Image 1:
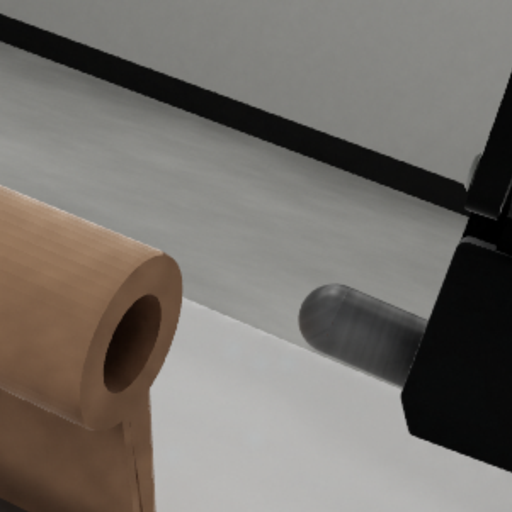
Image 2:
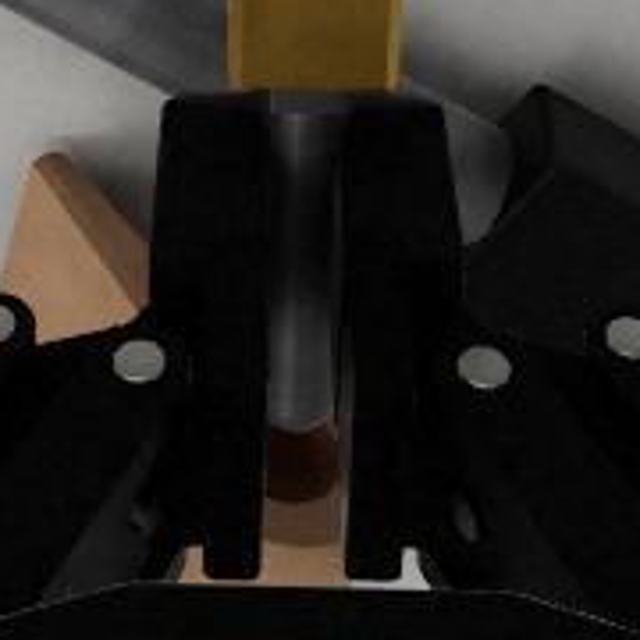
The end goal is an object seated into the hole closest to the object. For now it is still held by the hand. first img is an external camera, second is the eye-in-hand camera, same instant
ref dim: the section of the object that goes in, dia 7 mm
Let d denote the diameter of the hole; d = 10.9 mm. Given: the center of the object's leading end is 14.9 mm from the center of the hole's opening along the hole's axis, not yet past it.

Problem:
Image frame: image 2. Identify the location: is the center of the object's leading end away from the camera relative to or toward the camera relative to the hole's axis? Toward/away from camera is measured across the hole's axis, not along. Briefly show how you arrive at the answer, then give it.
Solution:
Image 2: leading end at (293, 417), hole at (282, 449)
Image 1: leading end at (301, 305), hole at (132, 344)
Let g be the gap along the axis, d the offset away from image 2's camera, and s the offset to the right in image 2
s ≈ -0.1 mm
In image 2 it looks 2.6 mm out along the axis: 0.68 g + 0.74 d = 2.6
In image 1 it looks 13.7 mm out along the axis: 0.92 g - 0.01 d - 0.4 s = 13.7
Solving: g = 14.7 mm, d = -10.0 mm
Answer: Toward
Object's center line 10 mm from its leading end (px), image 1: (395, 345)
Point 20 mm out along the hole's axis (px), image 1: (304, 418)
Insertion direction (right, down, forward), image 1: [-0.83, -0.40, 0.40]
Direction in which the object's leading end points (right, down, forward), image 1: [-0.90, -0.41, 0.17]
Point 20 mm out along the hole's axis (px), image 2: (343, 288)
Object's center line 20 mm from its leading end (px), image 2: (301, 220)
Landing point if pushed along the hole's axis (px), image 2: (248, 539)
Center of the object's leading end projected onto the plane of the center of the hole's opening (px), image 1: (173, 253)
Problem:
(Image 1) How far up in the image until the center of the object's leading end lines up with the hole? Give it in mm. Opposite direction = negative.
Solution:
-10.2
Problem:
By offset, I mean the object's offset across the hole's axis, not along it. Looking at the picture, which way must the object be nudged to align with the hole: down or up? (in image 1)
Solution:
Down
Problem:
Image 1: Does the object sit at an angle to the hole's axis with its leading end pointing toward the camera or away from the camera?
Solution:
Toward
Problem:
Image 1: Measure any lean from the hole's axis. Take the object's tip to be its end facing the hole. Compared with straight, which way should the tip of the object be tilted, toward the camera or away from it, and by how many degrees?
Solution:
Away from the camera, 14°
